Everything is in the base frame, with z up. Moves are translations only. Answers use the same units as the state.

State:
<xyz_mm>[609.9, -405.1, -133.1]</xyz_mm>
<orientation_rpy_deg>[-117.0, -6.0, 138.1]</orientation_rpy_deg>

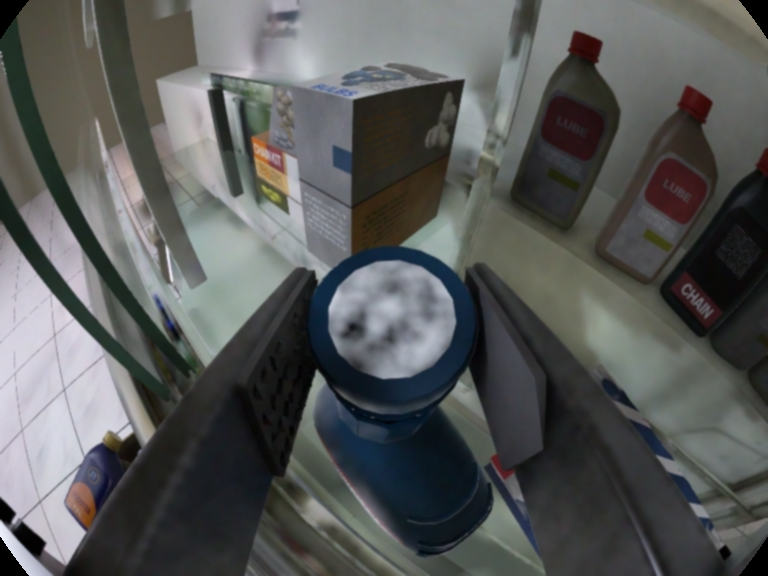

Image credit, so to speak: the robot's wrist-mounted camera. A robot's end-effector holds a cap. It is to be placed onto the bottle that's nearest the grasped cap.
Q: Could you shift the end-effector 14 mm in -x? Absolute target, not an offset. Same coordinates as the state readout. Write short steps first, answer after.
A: Now at [609.9, -405.1, -133.1]
Move by [-14.0, 0.0, 0.0]
x: 609.9 - 14.0 = 595.9
y: -405.1 + 0.0 = -405.1
z: -133.1 + 0.0 = -133.1
Final answer: [595.9, -405.1, -133.1]
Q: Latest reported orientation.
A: [-117.0, -6.0, 138.1]
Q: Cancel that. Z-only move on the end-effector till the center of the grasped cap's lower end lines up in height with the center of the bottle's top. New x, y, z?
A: [609.9, -405.1, -142.8]
